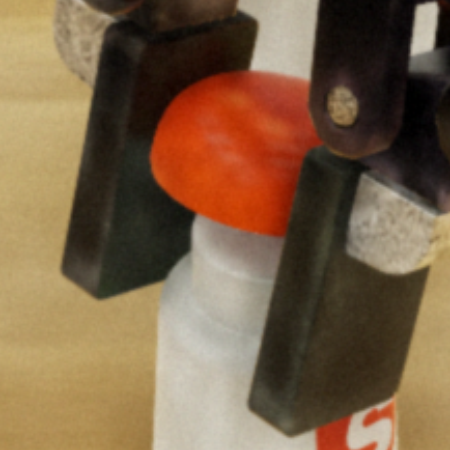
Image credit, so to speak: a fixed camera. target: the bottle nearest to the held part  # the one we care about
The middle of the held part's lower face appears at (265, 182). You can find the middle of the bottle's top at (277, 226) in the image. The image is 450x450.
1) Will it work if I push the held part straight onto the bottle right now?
Not yet. Tilt the held part's tail end 10° left and 9° toward the camera, pivoting on its lower end. Shift the held part 1.6 mm right and 1.8 mm away from the camera. Then guide it straight on.
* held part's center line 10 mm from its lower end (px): (280, 111)
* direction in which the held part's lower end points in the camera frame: [-0.15, 0.87, 0.47]
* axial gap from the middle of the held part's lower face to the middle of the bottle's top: 8.3 mm
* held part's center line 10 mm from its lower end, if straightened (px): (266, 117)
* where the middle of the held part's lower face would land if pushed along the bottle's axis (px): (265, 235)
